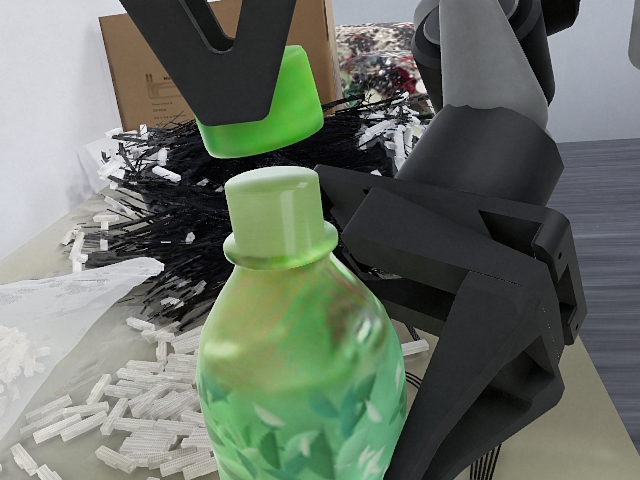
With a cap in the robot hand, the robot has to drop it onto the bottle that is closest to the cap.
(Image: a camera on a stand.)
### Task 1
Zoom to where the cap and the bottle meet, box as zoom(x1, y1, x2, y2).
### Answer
zoom(170, 40, 370, 240)
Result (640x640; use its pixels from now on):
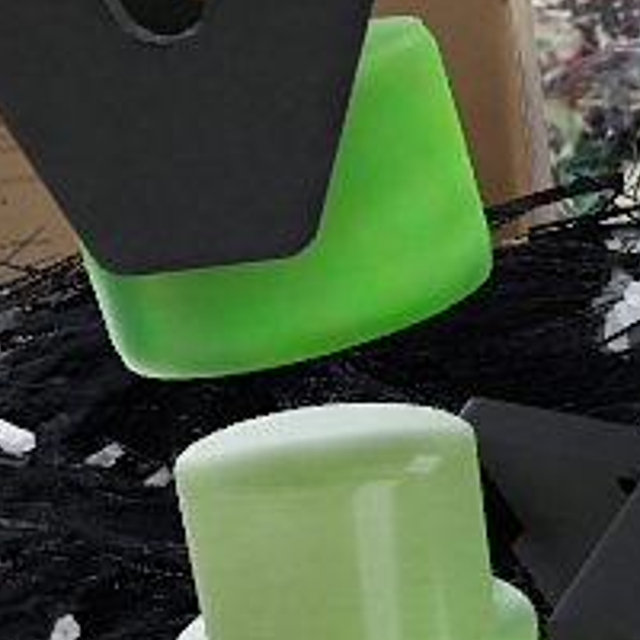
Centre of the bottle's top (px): [324, 448]
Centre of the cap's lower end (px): [307, 308]
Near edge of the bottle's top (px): [331, 497]
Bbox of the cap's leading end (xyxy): [120, 246, 494, 380]
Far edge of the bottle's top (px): [318, 405]
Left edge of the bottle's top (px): [171, 468]
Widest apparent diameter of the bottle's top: 302 px
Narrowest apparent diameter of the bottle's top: 92 px
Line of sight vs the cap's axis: 77 deg
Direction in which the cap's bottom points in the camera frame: [0.23, 0.88, 0.42]
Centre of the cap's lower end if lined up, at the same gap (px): [305, 311]
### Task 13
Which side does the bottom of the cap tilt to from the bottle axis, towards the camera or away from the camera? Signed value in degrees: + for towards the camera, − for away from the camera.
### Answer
0
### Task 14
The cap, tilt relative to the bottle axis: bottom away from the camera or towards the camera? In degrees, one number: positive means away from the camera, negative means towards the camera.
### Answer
0
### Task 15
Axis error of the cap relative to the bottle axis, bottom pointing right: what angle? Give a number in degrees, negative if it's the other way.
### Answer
8
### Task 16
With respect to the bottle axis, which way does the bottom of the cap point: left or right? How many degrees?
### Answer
8 deg right
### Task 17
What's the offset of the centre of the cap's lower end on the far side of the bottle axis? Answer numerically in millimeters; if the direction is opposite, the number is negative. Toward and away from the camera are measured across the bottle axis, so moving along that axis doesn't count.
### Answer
0.6
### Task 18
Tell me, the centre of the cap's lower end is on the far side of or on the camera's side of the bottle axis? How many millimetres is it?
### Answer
0.6 mm to the far side
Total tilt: 8 deg
